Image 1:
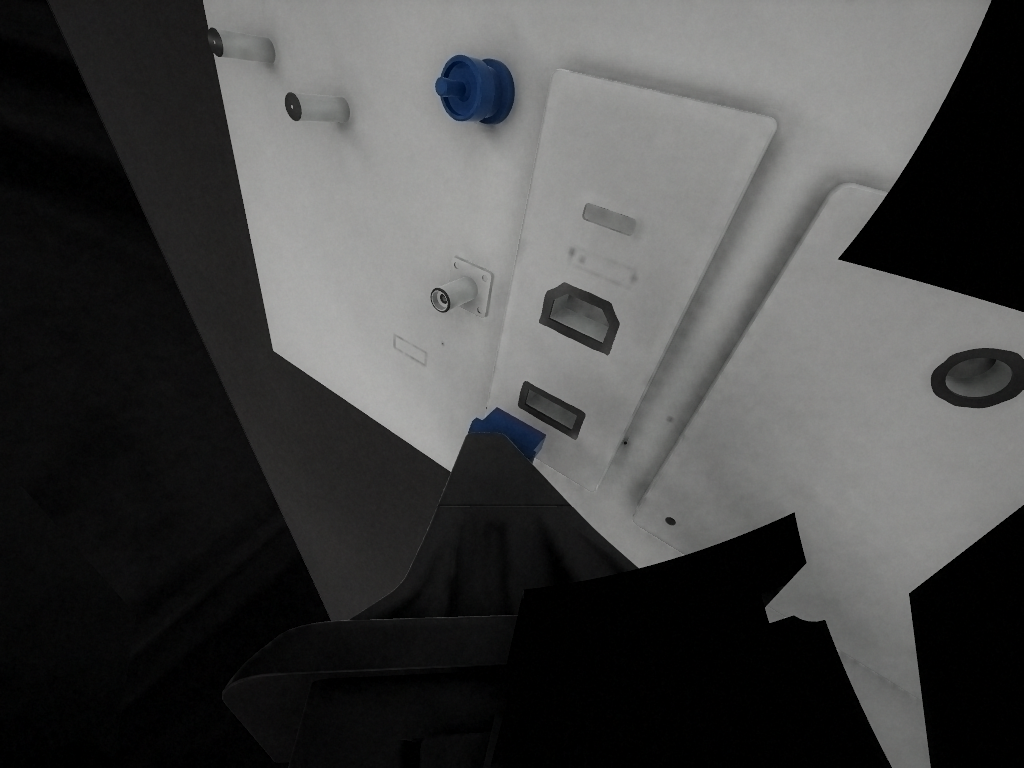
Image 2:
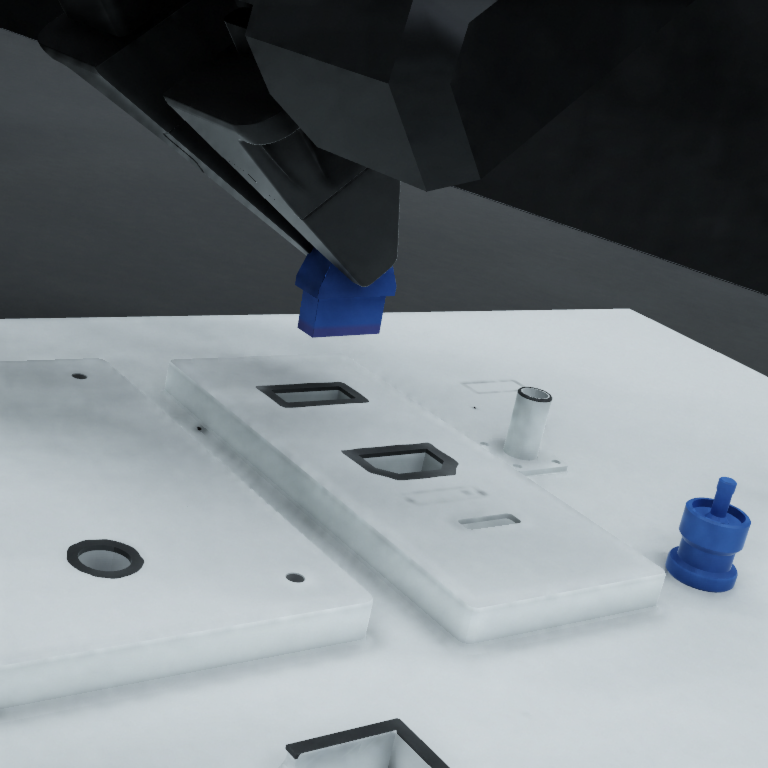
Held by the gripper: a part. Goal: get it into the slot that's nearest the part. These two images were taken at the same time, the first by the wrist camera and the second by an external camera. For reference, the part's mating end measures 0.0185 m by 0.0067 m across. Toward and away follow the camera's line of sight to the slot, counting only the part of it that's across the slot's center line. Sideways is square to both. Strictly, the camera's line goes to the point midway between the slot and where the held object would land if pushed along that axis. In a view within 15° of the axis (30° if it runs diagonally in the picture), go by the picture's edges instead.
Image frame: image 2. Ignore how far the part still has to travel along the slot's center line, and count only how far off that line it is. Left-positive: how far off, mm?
-2.7 mm
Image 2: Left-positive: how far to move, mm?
2.7 mm
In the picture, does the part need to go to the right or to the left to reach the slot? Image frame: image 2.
It needs to go to the left.
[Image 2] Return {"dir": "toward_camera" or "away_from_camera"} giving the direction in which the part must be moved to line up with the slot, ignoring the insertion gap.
{"dir": "toward_camera"}
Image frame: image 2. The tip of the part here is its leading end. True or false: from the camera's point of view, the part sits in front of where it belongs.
False
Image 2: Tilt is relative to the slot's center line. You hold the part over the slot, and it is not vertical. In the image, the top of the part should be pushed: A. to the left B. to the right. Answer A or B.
B
